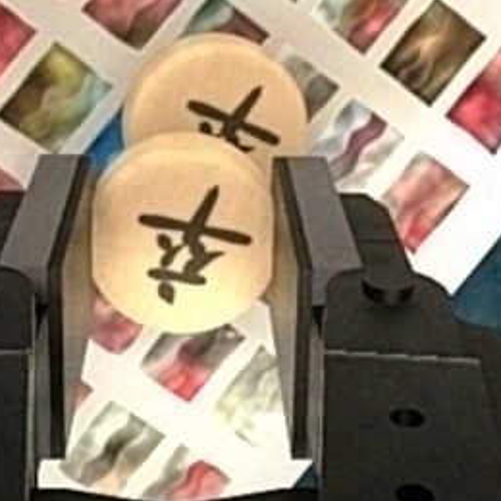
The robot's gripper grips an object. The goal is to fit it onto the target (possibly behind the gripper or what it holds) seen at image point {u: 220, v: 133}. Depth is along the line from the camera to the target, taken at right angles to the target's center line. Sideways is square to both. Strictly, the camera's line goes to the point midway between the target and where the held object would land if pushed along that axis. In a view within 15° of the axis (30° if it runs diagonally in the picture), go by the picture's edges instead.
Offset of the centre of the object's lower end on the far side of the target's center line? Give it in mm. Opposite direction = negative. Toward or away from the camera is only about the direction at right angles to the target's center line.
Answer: 7.7

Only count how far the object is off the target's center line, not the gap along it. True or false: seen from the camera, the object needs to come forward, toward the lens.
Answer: True

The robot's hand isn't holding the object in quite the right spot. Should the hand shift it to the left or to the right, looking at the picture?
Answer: It should shift it to the right.

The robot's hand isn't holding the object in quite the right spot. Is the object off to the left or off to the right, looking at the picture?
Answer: It's off to the left.

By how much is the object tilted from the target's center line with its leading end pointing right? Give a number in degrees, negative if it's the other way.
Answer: 7

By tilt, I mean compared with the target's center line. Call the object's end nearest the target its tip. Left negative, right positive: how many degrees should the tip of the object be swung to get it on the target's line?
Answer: -7°

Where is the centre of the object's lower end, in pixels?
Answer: (183, 219)

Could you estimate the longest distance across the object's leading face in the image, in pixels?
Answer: 186 px

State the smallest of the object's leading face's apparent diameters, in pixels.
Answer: 177 px

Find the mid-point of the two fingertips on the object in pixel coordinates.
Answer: (182, 246)

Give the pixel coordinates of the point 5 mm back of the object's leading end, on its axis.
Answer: (182, 231)

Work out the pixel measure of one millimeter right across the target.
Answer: 7.3

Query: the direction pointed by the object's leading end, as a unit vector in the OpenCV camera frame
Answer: [-0.03, -0.18, 0.98]

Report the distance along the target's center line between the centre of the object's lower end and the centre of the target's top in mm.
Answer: 1.8 mm

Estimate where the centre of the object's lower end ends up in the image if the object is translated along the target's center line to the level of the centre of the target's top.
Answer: (181, 215)

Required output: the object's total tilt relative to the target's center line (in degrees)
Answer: 8°
